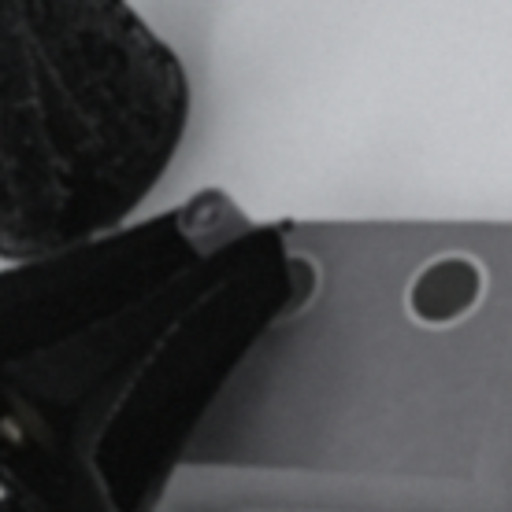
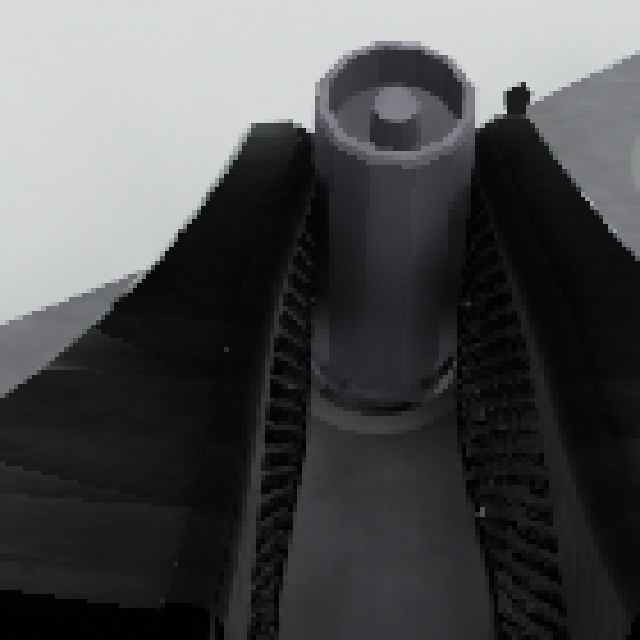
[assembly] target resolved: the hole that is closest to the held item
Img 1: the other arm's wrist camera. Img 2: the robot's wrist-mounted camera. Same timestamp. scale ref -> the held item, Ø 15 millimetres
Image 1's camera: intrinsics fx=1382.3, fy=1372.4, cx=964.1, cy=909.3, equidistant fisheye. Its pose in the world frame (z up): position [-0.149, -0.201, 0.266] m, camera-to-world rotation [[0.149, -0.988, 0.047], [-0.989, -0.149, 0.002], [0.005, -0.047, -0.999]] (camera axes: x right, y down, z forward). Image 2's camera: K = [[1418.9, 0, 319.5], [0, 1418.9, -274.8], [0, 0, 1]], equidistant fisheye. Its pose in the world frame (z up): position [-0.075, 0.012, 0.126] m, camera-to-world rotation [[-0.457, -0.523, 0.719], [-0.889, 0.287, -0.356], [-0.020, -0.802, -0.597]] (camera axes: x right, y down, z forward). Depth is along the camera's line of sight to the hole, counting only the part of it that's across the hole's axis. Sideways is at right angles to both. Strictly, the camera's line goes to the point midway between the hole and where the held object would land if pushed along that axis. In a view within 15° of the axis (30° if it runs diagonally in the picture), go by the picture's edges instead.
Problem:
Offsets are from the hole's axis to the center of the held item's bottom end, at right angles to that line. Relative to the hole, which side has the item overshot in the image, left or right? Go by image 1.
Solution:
Left
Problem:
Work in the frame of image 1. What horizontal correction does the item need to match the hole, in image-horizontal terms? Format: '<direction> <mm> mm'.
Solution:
right 2.3 mm
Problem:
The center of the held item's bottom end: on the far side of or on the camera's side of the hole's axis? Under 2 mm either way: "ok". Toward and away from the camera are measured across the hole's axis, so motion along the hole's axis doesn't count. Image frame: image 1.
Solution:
ok
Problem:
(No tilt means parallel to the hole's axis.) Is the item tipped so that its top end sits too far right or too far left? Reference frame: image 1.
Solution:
right
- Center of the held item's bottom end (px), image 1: (269, 287)
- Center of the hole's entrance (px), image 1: (284, 288)
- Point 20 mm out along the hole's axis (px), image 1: (247, 249)
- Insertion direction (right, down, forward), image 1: [-0.01, 0.05, 1.00]
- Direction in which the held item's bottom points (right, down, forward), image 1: [-0.03, 0.06, 1.00]
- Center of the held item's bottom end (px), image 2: (383, 338)
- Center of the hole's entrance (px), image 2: (379, 341)
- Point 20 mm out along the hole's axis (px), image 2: (381, 234)
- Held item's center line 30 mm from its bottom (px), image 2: (393, 149)
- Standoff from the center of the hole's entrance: 0.50 cm
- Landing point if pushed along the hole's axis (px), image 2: (382, 361)
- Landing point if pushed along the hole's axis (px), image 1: (278, 296)
